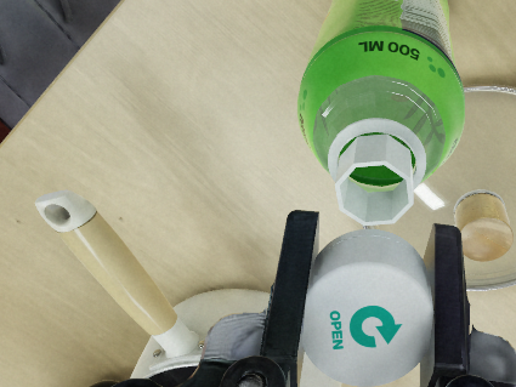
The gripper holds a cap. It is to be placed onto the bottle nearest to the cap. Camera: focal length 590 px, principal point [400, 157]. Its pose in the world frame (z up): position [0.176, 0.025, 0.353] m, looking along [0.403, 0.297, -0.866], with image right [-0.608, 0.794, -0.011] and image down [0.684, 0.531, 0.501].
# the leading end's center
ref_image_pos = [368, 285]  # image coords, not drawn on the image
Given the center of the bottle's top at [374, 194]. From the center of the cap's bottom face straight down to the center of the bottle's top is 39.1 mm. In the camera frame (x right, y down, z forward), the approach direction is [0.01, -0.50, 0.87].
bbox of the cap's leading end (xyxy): [308, 228, 428, 339]
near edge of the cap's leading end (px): [373, 228]
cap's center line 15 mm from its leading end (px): [367, 314]
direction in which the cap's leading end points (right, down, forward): [-0.04, -0.22, 0.97]
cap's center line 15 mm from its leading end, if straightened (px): [364, 331]
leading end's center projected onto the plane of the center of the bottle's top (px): [376, 196]
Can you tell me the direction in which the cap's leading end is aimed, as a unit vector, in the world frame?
[0.27, 0.14, -0.95]
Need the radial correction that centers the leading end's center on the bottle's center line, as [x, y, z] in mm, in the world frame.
[-0.4, -0.8, 0.0]
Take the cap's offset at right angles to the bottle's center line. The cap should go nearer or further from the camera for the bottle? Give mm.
Nearer, 0.7 mm.
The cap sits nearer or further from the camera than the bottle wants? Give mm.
Further, 0.7 mm.
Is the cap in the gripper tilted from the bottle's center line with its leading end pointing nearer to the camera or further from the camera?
further
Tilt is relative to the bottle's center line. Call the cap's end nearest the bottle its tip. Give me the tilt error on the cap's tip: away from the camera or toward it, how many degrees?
Away from the camera, 17°
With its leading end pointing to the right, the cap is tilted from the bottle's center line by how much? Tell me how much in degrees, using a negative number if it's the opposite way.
-1
